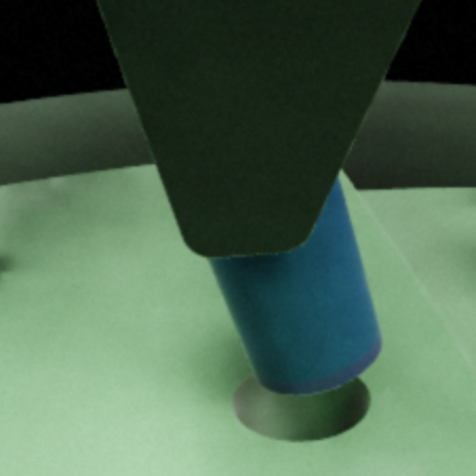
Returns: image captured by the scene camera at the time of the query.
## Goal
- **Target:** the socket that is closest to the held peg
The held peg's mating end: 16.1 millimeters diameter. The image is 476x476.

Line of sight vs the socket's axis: 55°
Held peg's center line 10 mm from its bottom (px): (295, 284)
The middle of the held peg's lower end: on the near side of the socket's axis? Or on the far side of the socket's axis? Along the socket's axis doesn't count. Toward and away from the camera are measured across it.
Far side
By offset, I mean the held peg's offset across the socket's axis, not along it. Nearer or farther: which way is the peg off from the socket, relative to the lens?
Farther
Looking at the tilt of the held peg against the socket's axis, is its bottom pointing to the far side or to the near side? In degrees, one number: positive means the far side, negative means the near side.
2
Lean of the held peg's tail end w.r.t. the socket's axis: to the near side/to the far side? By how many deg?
2° to the near side
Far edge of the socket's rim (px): (301, 360)
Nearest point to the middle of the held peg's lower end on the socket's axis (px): (300, 361)
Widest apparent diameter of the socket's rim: 137 px
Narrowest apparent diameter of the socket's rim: 79 px
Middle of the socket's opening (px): (301, 397)
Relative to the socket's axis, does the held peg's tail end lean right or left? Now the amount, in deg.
14° left
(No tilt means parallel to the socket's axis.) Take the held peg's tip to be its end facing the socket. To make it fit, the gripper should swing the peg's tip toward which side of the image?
Left
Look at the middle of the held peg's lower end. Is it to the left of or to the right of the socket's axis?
Right
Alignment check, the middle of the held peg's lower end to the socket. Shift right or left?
Left
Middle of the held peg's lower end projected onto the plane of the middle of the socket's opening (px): (318, 390)
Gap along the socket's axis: 5 mm
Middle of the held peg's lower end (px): (318, 355)
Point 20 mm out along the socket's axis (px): (296, 245)
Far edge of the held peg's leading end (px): (316, 320)
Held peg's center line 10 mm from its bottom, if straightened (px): (316, 280)
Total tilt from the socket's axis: 14°
